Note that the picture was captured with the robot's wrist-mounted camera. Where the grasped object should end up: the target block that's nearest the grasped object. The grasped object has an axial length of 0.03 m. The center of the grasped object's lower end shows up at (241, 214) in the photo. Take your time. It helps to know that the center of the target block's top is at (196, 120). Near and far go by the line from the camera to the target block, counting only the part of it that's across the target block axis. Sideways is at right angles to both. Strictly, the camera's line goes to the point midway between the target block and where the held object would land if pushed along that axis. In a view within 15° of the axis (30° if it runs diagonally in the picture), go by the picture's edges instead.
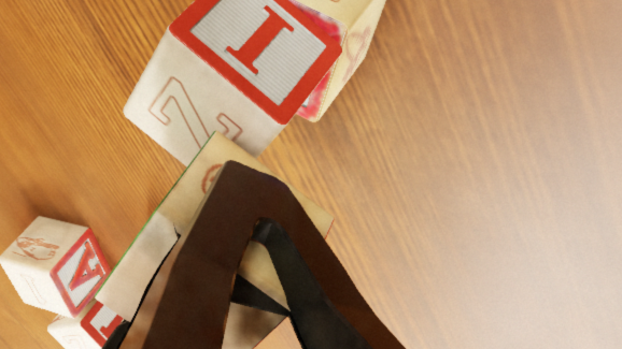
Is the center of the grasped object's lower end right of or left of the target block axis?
Right

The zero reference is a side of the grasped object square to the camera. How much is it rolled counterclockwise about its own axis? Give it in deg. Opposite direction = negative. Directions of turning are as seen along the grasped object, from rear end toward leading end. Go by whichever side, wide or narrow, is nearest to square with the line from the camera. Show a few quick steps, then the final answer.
Across its leading end, its midline runs from (184, 172) to (297, 255)
Square to the camera, that would run from (181, 178) to (301, 250)
So it's rolled about 7° clockwise
So: -7

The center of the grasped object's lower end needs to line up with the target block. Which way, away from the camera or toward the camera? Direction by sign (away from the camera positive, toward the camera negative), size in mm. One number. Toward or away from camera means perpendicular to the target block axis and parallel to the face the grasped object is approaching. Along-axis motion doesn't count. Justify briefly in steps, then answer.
Leading end at (241, 214), target block at (196, 120)
Gap along the axis ≈ 6.1 mm
Pushed straight on, it lands at (254, 196)
Its miss has a component of 22.1 px away from the camera
Scale that way ≈ 2.94 px/mm
Offset = 22.1 / 2.94 = 7.5 mm
So: -7.5

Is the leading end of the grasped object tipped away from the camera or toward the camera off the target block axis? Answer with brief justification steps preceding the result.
Leading end at (241, 214)
10 mm back along its center line: (225, 241)
If it were straight, that would be at (218, 245)
The difference has a component of 6.4 px toward the camera
At about 2.71 px/mm, that's 6.4 / 2.71 = 2.4 mm
Its rear end leans asin(2.4 / 10) = 14° that way, so its leading end points away from the camera
So: Away

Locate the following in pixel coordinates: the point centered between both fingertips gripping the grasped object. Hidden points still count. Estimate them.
(217, 227)

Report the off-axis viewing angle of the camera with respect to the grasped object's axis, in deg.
40°

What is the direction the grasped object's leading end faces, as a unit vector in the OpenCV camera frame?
[0.33, -0.59, 0.74]

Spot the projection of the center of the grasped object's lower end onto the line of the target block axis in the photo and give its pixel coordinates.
(180, 137)

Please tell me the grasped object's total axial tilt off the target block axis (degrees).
14°
